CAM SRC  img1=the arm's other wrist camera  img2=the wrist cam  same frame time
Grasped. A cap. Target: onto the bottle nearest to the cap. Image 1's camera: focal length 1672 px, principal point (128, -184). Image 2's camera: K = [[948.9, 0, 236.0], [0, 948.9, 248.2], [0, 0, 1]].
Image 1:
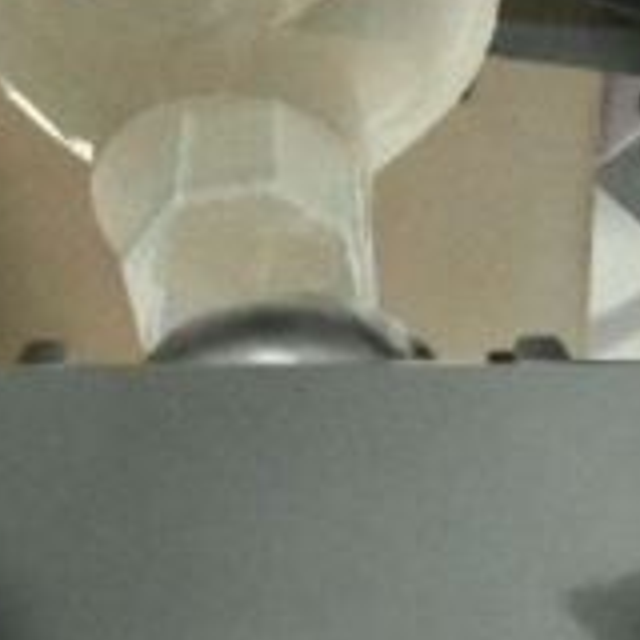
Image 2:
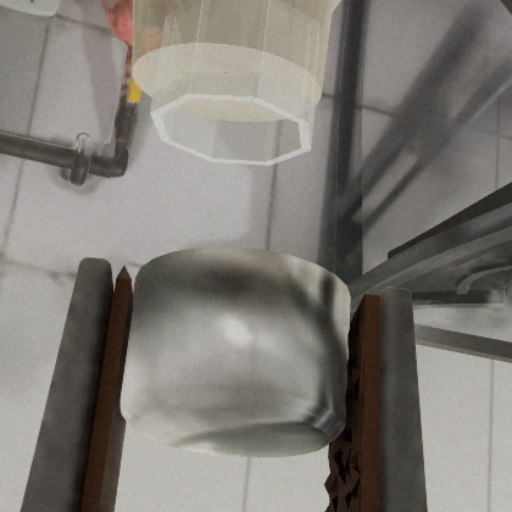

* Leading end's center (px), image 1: (293, 460)
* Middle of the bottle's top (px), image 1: (249, 291)
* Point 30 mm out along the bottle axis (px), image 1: (242, 511)
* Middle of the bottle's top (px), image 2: (232, 132)
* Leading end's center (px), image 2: (242, 292)
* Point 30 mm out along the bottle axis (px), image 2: (208, 330)
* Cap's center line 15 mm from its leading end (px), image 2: (232, 396)
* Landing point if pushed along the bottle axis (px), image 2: (259, 135)
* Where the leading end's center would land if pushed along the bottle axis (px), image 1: (292, 290)

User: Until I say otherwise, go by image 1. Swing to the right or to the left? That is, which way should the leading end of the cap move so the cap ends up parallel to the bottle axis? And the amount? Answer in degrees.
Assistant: 1° right

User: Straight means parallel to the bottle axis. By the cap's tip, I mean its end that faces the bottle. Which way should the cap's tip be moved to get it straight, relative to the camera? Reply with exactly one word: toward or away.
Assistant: toward

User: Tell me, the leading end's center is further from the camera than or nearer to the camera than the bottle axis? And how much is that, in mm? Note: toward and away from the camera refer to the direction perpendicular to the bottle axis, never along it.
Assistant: 0.3 mm nearer

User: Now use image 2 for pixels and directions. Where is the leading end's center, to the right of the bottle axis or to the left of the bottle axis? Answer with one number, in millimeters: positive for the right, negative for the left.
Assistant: 4.0

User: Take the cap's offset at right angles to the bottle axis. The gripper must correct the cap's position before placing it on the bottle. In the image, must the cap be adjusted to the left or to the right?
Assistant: To the left

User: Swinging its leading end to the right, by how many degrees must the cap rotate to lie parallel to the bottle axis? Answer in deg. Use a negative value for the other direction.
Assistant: 1

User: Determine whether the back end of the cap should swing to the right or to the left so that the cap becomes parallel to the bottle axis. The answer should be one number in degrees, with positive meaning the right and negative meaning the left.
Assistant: -1
